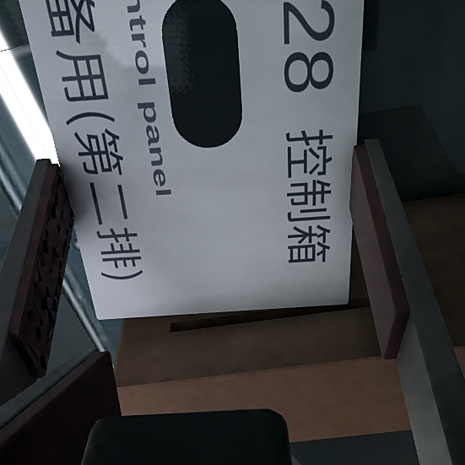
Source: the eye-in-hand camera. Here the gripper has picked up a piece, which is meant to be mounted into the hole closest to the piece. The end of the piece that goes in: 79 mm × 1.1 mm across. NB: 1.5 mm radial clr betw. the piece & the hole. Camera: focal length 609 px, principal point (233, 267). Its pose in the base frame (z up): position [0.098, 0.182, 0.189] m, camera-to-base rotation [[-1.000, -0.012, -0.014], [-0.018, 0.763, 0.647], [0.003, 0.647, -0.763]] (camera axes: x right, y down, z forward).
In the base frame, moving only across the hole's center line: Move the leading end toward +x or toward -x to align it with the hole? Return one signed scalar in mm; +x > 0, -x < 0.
-22.4
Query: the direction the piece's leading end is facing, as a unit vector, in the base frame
[-0.08, 0.99, 0.11]
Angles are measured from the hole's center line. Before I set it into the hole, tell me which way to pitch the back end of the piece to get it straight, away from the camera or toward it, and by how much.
Toward the camera by 5°
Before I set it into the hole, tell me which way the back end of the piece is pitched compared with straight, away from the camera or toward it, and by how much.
Away from the camera by 5°
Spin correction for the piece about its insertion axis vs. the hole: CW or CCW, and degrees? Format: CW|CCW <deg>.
CW 2
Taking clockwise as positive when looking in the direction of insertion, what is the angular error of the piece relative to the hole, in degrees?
-2°
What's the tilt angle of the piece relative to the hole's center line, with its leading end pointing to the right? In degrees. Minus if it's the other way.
-7
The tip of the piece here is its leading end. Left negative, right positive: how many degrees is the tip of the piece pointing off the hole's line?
-7°
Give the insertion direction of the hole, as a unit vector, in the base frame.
[-0.20, 0.98, 0.00]
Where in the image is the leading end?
(222, 311)
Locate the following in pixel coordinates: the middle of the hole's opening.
(296, 311)
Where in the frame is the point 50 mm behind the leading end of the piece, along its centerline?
(208, 165)
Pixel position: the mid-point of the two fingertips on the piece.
(209, 180)
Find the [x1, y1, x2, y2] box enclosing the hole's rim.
[169, 289, 430, 332]
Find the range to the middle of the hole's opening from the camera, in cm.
19.4 cm
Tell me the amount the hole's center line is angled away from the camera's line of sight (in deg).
45°
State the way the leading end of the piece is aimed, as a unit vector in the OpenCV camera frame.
[0.06, 0.82, 0.56]
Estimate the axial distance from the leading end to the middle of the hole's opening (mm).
4.9 mm
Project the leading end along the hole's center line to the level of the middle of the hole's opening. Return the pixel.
(225, 322)
